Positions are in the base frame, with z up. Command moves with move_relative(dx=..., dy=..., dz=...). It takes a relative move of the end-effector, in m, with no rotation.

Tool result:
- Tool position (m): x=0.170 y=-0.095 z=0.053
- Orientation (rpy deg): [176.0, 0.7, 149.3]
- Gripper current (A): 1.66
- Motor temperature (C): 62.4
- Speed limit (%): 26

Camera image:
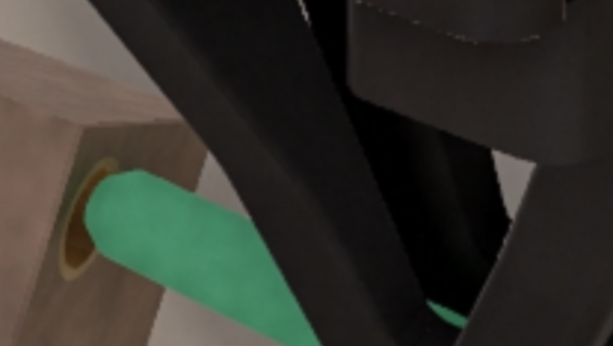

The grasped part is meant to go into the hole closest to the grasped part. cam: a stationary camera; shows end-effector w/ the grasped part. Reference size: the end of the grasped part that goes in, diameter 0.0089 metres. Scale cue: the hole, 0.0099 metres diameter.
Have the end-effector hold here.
move_relative(dx=0.000, dy=0.000, dz=0.000)
